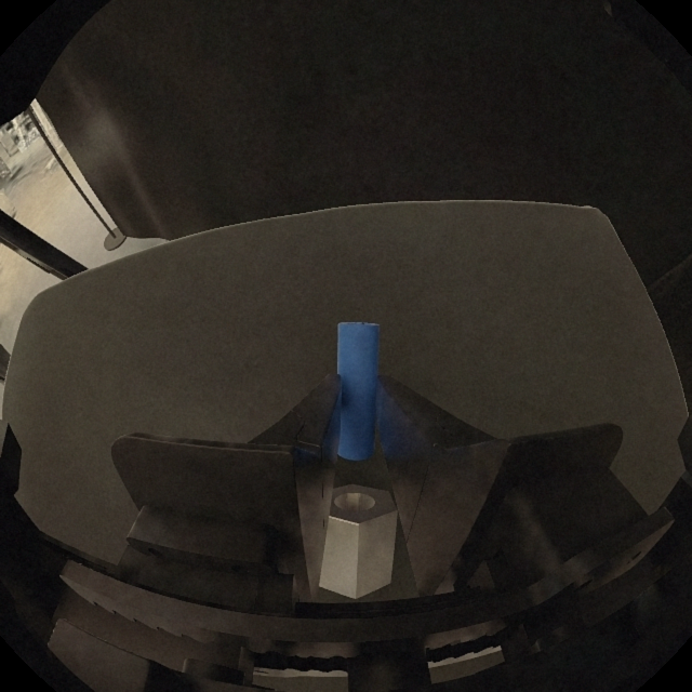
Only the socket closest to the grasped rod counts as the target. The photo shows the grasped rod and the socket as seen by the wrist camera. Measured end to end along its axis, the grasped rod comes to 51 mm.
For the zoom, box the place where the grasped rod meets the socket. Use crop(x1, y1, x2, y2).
crop(290, 330, 520, 560)
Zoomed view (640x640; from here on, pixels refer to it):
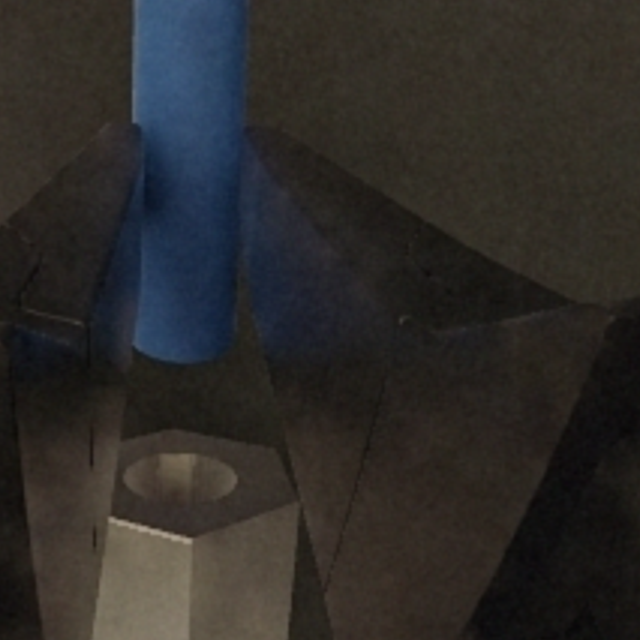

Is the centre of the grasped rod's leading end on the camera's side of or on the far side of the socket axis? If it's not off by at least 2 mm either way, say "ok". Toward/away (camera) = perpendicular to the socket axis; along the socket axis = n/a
ok

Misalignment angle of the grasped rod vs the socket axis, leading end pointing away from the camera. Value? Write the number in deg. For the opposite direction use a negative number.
9

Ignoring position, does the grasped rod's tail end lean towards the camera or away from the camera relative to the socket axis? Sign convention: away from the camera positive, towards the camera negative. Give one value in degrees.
-9

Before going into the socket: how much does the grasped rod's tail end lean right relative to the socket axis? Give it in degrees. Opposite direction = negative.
0
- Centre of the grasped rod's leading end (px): (183, 344)
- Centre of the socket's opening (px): (181, 477)
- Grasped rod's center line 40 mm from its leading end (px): (191, 64)
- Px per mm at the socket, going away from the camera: 3.0
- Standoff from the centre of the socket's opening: 21 mm
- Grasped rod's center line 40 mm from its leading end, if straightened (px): (188, 60)
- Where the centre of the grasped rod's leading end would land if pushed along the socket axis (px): (180, 475)
